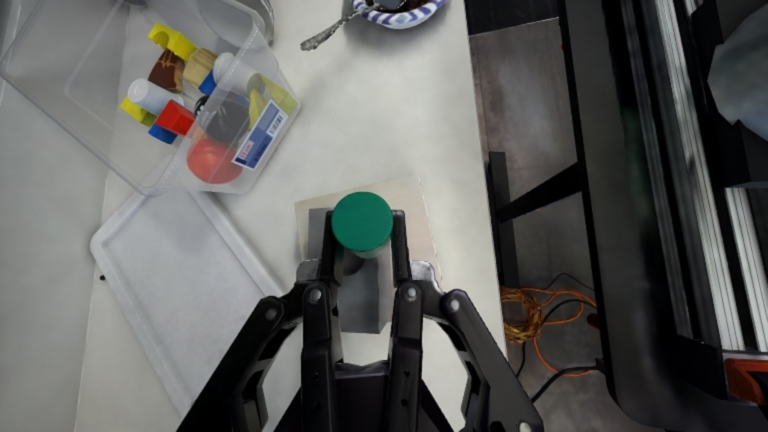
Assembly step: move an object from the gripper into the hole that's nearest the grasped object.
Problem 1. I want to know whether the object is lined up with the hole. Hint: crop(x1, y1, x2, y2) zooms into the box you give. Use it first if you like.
crop(270, 150, 470, 350)
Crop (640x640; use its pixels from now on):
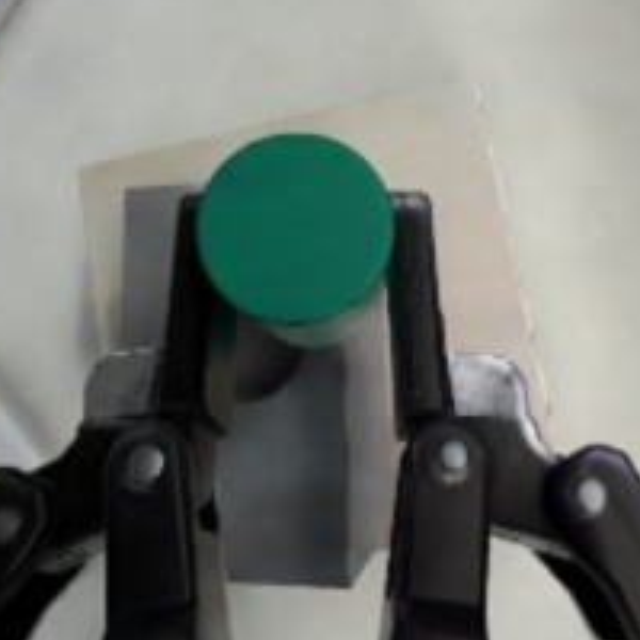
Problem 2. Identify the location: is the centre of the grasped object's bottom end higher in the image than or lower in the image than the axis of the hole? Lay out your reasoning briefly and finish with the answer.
Leading end at (313, 281), hole at (238, 330)
Gap along the axis ≈ 5.4 mm
Pushed straight in, it lands at (319, 282)
Its miss has a component of 52.0 px toward the top of the picture
Scale that way ≈ 4.34 px/mm
Offset = 52.0 / 4.34 = 12.0 mm
So: Higher
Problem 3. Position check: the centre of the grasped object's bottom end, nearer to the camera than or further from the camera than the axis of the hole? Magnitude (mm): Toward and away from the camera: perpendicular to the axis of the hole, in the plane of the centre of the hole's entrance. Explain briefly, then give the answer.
Leading end at (313, 281), hole at (238, 330)
Gap along the axis ≈ 5.4 mm
Pushed straight in, it lands at (319, 282)
Its miss has a component of 78.1 px nearer to the camera
Scale that way ≈ 4.11 px/mm
Offset = 78.1 / 4.11 = 19.0 mm
So: 19.0 mm nearer
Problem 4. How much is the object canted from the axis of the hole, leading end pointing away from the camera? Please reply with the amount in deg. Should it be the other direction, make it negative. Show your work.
Leading end at (313, 281)
50 mm back along its center line: (299, 239)
If it were straight, that would be at (230, 267)
The difference has a component of 64.0 px nearer to the camera
At about 5.92 px/mm, that's 64.0 / 5.92 = 10.8 mm
Its tail end leans asin(10.8 / 50) = 12° that way, so its leading end points further from the camera
So: +12
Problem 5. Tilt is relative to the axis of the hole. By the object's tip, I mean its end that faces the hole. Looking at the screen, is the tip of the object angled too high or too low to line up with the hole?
Too low
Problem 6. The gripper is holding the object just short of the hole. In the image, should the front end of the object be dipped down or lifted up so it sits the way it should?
up
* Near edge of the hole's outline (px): (307, 334)
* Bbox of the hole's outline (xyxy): [172, 260, 306, 403]
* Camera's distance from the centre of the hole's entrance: 18.4 cm
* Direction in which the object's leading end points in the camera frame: [-0.02, 0.23, 0.97]
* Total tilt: 14°
